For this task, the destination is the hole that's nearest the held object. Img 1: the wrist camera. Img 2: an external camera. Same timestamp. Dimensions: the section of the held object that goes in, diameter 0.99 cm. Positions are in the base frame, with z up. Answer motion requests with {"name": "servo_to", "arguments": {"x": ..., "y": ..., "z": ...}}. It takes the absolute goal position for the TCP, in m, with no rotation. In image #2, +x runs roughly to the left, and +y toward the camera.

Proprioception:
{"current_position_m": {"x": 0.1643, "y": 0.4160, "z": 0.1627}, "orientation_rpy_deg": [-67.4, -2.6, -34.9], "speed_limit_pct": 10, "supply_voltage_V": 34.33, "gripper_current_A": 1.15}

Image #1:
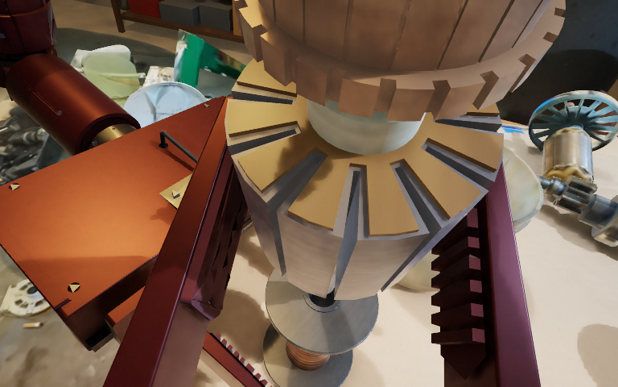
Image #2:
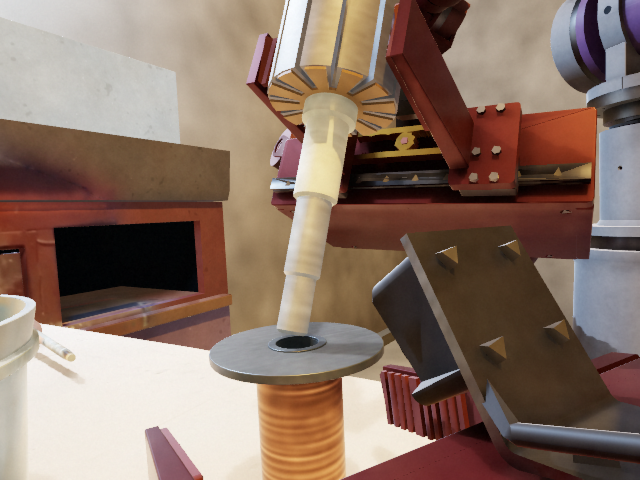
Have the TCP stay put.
{"name": "servo_to", "arguments": {"x": 0.1643, "y": 0.4160, "z": 0.1627}}
